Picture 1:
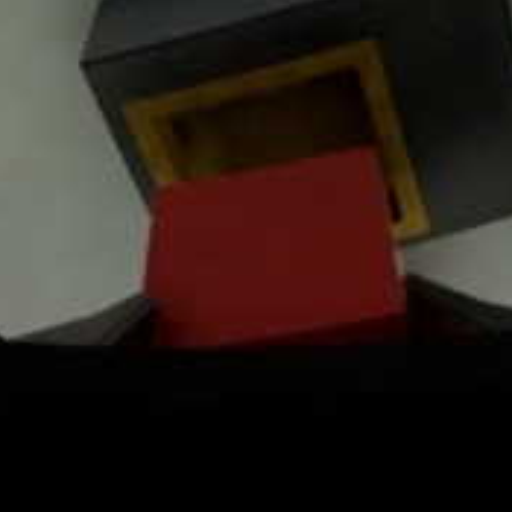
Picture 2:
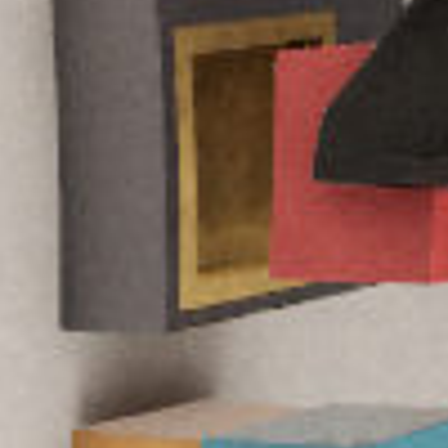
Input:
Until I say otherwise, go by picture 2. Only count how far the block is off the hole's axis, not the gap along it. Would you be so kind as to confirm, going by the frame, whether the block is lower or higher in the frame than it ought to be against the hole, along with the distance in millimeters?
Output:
Lower, 2.0 mm
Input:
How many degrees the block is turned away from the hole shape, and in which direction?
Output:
3.4° clockwise
